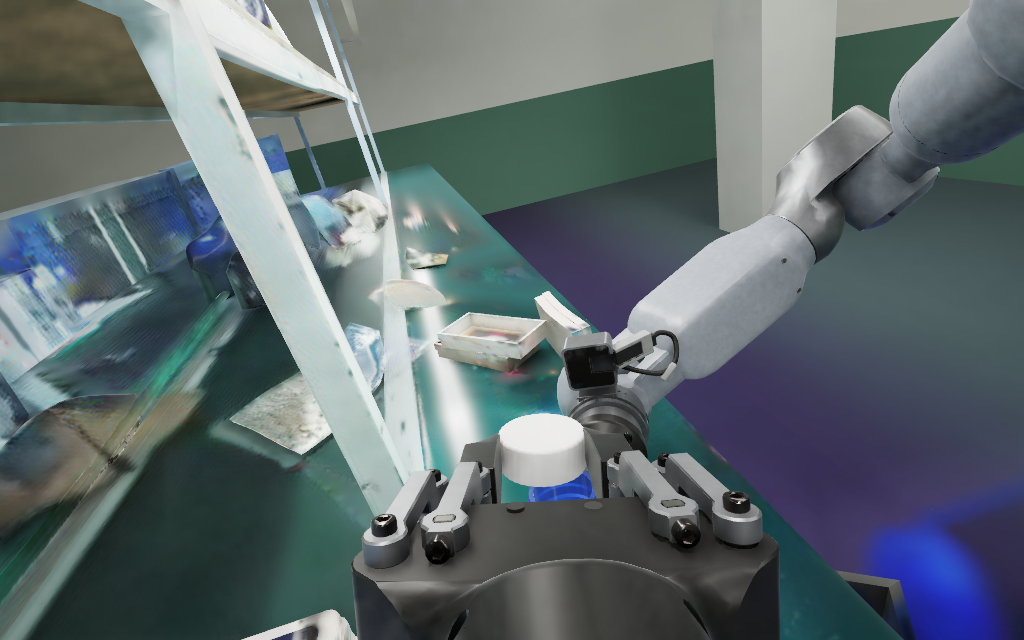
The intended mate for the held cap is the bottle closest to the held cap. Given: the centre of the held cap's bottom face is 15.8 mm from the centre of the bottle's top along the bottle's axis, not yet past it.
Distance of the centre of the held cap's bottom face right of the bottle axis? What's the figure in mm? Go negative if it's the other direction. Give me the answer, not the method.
-5.8
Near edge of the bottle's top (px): (568, 515)

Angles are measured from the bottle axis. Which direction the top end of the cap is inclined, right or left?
It is inclined to the right.

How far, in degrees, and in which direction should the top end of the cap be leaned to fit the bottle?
8° to the left
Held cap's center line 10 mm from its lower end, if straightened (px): (539, 444)
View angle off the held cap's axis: 60 degrees
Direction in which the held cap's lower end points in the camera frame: [0.07, 0.97, 0.24]

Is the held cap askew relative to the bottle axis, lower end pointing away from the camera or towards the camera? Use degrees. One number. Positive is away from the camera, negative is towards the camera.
-9

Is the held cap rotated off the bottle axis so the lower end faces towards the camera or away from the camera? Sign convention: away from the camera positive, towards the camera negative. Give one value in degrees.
-9
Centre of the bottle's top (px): (562, 489)
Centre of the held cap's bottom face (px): (543, 463)
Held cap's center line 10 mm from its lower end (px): (541, 442)
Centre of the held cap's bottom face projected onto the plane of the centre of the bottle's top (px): (549, 491)
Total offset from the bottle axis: 5.9 mm
